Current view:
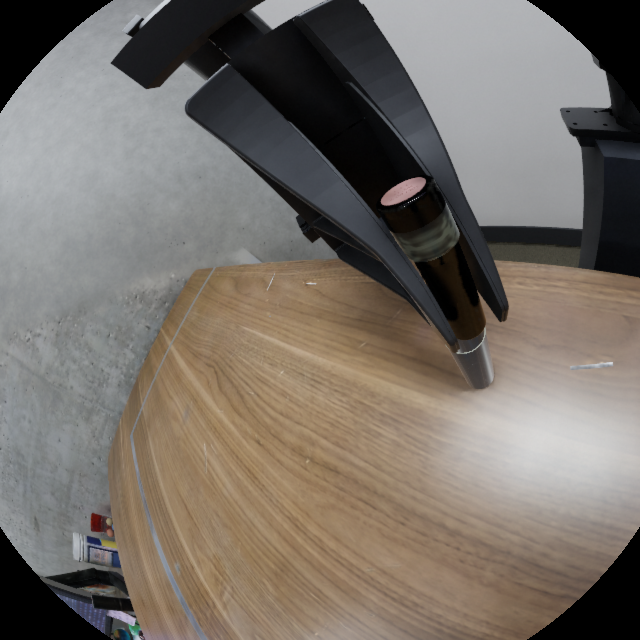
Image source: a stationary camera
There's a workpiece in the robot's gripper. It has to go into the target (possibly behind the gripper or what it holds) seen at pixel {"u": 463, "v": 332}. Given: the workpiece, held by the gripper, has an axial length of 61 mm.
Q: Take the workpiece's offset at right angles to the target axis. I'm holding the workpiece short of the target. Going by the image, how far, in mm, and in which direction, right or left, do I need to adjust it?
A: 2.8 mm, left

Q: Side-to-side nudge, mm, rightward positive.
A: -2.8 mm

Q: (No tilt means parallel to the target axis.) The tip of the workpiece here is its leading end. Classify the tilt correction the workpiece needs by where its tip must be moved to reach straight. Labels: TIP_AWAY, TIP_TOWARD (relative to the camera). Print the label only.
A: TIP_AWAY

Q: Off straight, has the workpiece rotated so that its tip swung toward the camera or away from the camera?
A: Toward the camera
